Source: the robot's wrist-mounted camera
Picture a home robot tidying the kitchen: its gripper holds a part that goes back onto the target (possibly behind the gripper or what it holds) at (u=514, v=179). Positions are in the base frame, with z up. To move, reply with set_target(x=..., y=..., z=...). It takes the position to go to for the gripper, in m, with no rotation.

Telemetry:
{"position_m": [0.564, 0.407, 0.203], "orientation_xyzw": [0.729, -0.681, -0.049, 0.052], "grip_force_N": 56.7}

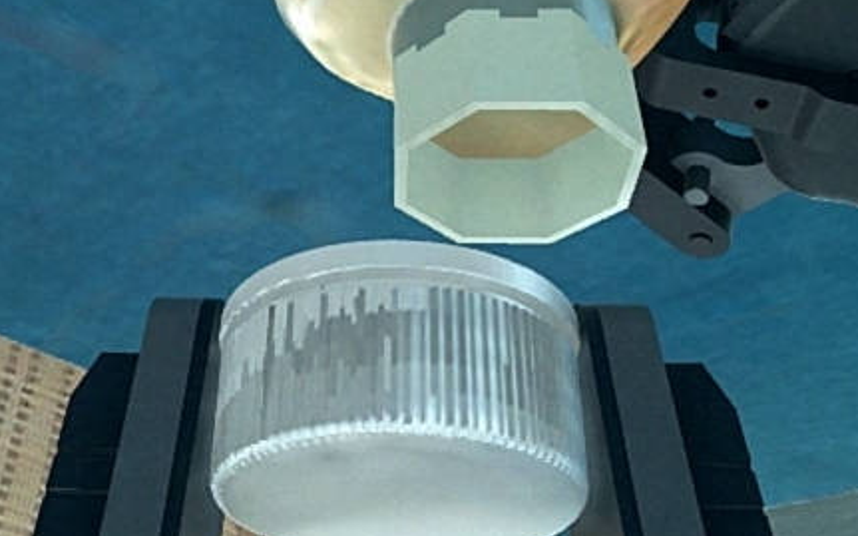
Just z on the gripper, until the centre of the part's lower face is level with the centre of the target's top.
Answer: set_target(x=0.564, y=0.407, z=0.180)
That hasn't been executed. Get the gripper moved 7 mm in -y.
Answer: set_target(x=0.564, y=0.400, z=0.203)
